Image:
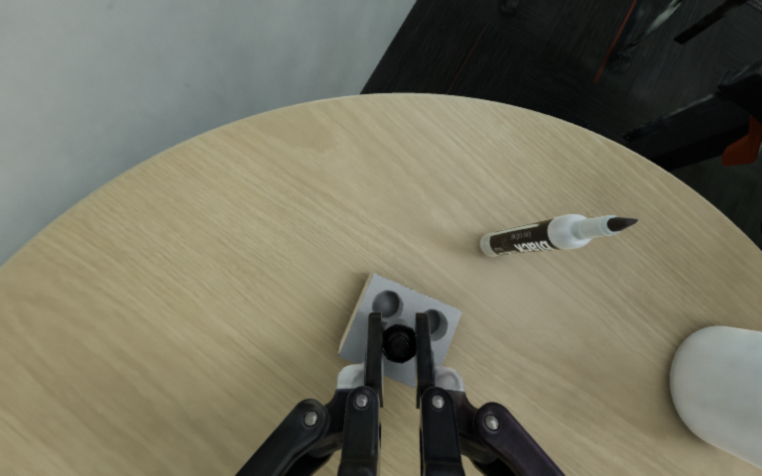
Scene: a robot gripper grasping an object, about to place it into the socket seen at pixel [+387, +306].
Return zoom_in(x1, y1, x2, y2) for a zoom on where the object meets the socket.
zoom_in(340, 280, 470, 410)
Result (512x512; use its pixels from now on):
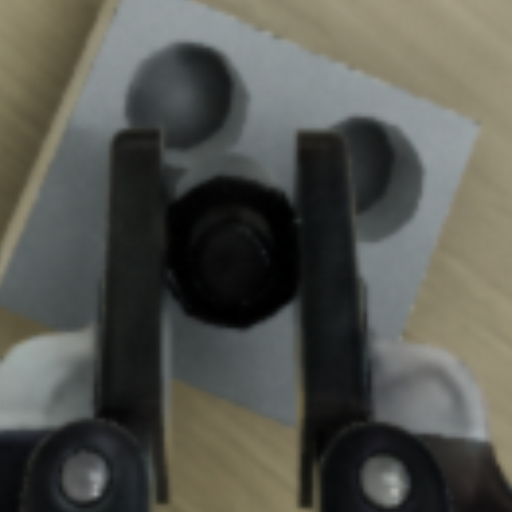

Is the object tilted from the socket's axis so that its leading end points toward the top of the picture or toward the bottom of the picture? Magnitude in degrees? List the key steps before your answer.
Leading end at [229, 211]
20 mm back along its center line: [231, 247]
If it were straight, that would be at [252, 245]
The difference has a component of 1.8 px toward the bottom of the picture
At about 8.33 px/mm, that's 1.8 / 8.33 = 0.2 mm
Its back end leans asin(0.2 / 20) = 1° that way, so its leading end points toward the top of the picture
So: 1 deg up

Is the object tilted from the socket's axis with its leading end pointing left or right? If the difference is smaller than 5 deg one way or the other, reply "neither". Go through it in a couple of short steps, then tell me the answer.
Leading end at [229, 211]
20 mm back along its center line: [231, 247]
If it were straight, that would be at [252, 245]
The difference has a component of 20.6 px left
At about 8.01 px/mm, that's 20.6 / 8.01 = 2.6 mm
Its back end leans asin(2.6 / 20) = 7° that way, so its leading end points right
So: right

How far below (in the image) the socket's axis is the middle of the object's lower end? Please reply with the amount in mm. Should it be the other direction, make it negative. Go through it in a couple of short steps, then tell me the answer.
Leading end at [229, 211], socket at [187, 104]
Gap along the axis ≈ 14.6 mm
Pushed straight in, it lands at [215, 190]
Its miss has a component of 86.5 px toward the bottom of the picture
Scale that way ≈ 6.67 px/mm
Offset = 86.5 / 6.67 = 13.0 mm
So: 13.0

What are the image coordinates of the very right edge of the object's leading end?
[287, 211]

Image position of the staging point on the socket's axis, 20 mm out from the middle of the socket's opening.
[202, 122]
